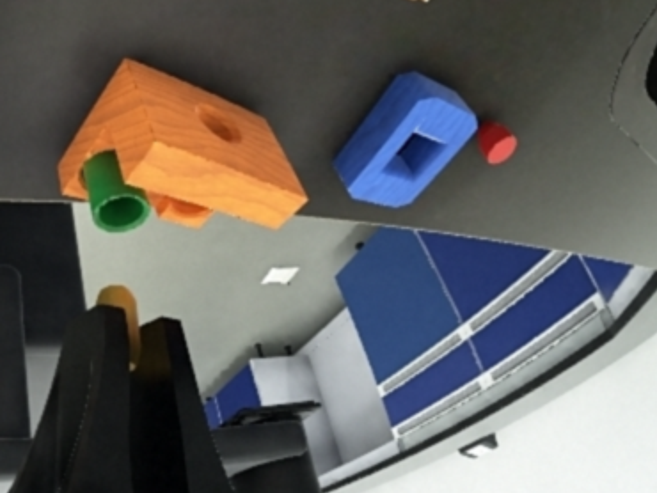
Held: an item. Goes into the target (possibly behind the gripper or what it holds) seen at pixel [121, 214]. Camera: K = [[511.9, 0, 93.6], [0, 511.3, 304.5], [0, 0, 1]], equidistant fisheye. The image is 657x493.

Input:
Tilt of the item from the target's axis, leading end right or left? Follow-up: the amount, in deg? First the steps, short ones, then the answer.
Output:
Leading end at (114, 291)
10 mm back along its center line: (116, 323)
If it were straight, that would be at (120, 322)
The difference has a component of 3.6 px left
At about 3.69 px/mm, that's 3.6 / 3.69 = 1.0 mm
Its back end leans asin(1.0 / 10) = 6° that way, so its leading end points right
Answer: Right, 6°

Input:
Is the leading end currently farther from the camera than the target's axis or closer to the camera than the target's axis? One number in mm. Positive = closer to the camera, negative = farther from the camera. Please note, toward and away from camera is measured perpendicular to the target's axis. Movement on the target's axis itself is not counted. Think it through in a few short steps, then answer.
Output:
Leading end at (114, 291), target at (121, 214)
Gap along the axis ≈ 25.4 mm
Pushed straight in, it lands at (100, 223)
Its miss has a component of 3.4 px farther from the camera
Scale that way ≈ 2.06 px/mm
Offset = 3.4 / 2.06 = 1.7 mm
Answer: -1.7

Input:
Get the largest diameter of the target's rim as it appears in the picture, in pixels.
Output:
50 px

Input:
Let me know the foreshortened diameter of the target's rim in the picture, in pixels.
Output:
32 px

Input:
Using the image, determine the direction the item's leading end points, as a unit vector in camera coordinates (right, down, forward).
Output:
[-0.05, -0.88, 0.48]

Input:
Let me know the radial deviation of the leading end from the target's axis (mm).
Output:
7.2 mm
